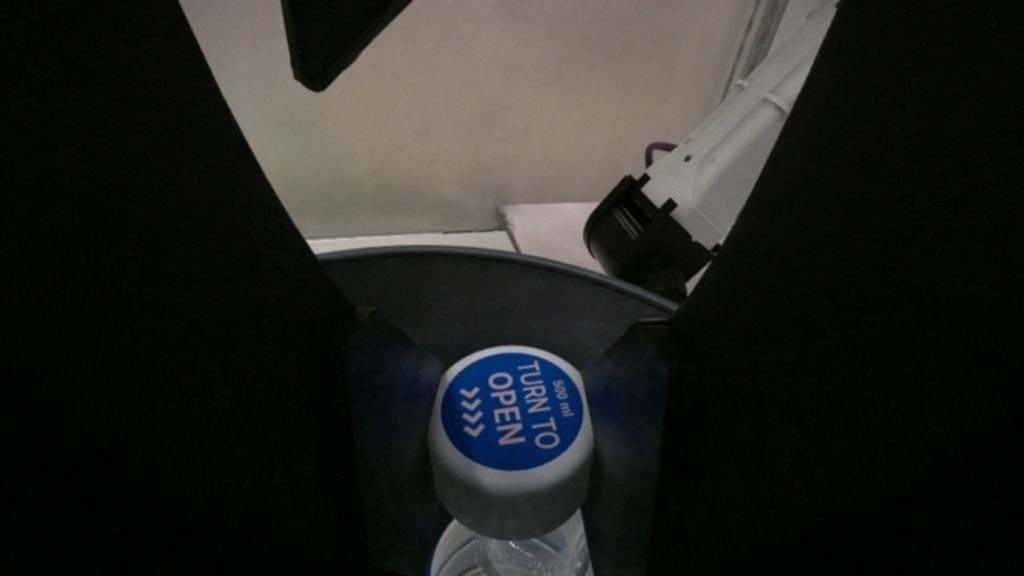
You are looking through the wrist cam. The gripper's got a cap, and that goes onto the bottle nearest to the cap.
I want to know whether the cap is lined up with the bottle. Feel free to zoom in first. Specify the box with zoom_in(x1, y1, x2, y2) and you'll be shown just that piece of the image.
zoom_in(330, 256, 650, 576)
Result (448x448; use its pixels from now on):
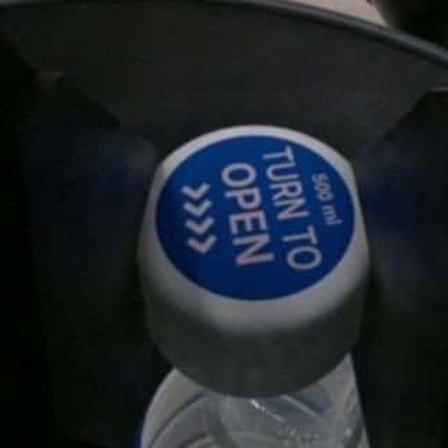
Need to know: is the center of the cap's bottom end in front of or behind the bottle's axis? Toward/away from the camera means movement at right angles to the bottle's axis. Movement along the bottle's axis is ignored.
in front
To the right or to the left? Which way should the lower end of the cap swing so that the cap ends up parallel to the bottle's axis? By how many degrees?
left, 5°
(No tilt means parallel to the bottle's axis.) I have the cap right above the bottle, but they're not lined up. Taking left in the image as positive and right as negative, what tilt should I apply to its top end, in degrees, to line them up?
-5°
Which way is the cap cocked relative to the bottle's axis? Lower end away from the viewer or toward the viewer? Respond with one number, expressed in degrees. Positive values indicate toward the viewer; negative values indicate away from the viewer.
-2
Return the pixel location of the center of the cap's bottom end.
(255, 281)
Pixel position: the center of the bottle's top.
(298, 351)
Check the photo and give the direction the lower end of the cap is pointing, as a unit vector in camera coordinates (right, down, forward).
[0.00, 0.78, 0.63]
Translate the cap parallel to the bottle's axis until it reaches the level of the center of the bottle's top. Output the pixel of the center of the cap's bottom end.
(237, 390)
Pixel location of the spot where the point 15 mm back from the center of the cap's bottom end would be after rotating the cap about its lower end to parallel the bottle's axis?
(266, 215)
